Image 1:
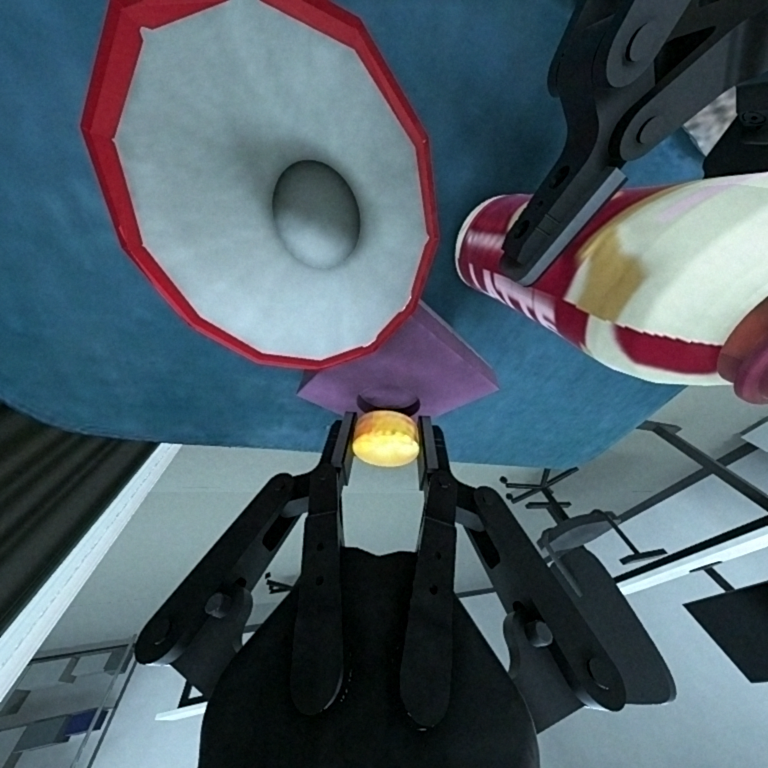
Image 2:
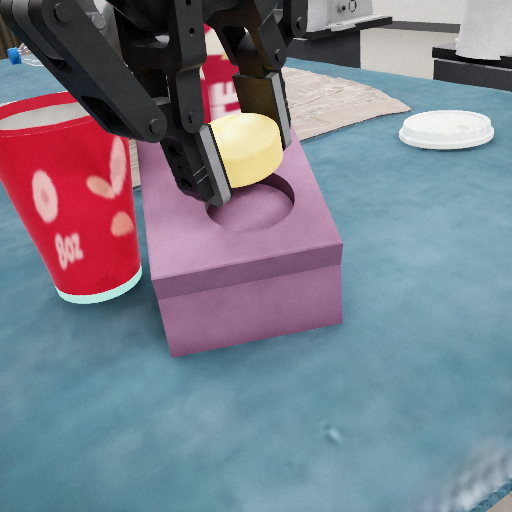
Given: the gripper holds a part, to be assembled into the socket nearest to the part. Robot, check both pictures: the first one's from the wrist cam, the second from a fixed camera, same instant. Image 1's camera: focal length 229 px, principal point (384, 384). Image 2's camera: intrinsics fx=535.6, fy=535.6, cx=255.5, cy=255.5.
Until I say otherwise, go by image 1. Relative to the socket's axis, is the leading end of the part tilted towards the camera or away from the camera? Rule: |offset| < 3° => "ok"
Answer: Away
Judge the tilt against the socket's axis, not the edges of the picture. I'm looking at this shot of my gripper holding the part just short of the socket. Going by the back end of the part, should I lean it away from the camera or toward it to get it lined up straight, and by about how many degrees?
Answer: Away from the camera, 10°
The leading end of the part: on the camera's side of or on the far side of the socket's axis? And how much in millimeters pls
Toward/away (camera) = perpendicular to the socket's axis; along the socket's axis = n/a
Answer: Camera's side, 3 mm
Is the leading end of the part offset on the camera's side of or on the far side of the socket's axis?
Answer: Camera's side
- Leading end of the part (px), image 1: (386, 428)
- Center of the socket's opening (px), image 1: (388, 404)
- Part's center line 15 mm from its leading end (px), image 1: (384, 449)
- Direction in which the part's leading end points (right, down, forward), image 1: [0.06, -0.67, 0.74]
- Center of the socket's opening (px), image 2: (249, 198)
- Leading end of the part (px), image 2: (241, 165)
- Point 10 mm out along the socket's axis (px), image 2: (248, 183)
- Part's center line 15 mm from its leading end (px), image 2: (235, 136)
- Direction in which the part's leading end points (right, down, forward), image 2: [0.17, 0.72, 0.67]
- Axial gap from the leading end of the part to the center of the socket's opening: 20 mm
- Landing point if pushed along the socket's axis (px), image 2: (244, 196)
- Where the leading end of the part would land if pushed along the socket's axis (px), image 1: (388, 402)
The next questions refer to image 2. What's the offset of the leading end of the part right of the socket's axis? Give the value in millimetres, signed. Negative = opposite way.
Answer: -2
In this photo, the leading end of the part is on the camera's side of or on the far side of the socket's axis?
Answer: Far side
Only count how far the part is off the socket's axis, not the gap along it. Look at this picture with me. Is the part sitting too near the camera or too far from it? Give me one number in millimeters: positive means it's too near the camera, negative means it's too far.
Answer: -2 mm
